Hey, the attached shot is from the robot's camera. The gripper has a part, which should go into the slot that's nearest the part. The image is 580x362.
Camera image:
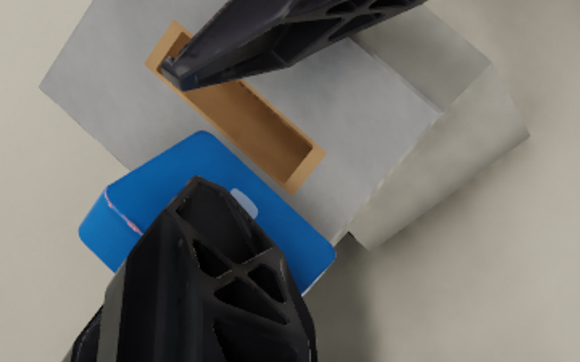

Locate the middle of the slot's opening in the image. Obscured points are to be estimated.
(233, 107)

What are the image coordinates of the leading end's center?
(258, 205)

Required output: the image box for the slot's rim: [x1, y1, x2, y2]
[155, 30, 314, 184]

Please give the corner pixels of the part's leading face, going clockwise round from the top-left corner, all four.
(206, 126), (340, 251), (311, 284), (180, 162)

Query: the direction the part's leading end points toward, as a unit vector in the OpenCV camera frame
[0.42, -0.24, 0.87]

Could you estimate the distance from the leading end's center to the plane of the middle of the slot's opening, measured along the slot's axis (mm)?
14.0

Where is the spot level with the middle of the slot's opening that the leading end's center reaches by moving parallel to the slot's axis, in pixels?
(289, 180)

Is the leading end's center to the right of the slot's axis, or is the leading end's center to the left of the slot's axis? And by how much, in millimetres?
11.2 mm right

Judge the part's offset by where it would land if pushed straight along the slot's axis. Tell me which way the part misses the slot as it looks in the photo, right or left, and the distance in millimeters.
Right, 11.2 millimeters

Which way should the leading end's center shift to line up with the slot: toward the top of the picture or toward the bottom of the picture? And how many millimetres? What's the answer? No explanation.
12.8 mm up

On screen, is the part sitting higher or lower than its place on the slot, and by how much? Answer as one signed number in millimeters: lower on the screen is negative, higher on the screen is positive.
-12.8 mm

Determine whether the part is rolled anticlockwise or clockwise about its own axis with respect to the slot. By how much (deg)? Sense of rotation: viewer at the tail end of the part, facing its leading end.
0°

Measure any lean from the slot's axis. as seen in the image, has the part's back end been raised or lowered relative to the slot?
it's been lowered.

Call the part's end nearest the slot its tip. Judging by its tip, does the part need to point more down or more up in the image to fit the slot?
down
